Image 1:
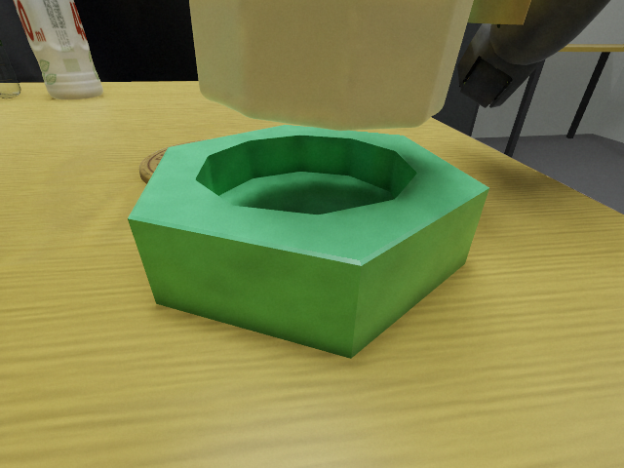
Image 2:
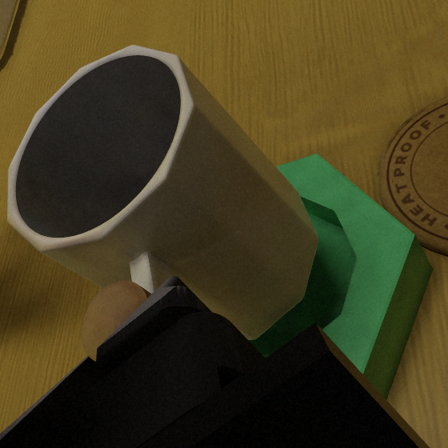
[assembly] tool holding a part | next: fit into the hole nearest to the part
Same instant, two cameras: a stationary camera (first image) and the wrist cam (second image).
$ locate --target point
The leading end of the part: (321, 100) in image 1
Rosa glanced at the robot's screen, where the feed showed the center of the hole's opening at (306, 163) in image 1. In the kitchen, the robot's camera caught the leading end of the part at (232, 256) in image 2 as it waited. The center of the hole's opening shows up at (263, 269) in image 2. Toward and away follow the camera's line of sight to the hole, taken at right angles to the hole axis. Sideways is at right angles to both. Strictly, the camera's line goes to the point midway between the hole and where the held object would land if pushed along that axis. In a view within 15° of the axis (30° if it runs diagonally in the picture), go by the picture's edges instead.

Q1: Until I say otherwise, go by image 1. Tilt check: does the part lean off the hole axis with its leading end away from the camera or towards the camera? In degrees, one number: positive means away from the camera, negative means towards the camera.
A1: 1
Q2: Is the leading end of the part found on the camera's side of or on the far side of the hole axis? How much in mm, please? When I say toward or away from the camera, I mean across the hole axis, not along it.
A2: camera's side, 3.8 mm
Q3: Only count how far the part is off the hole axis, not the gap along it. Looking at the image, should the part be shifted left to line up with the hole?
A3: Yes
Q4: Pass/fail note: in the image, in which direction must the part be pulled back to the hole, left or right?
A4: Left
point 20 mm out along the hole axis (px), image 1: (306, 113)
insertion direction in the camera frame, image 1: [-0.01, 0.85, 0.53]
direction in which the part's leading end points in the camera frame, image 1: [-0.08, 0.83, 0.55]
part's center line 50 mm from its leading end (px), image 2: (173, 209)
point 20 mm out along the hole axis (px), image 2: (246, 250)
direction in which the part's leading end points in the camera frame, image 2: [0.60, 0.49, 0.64]
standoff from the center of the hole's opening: 25.3 mm
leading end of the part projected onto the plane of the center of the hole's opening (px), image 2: (255, 279)
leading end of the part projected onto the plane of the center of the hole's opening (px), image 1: (320, 167)
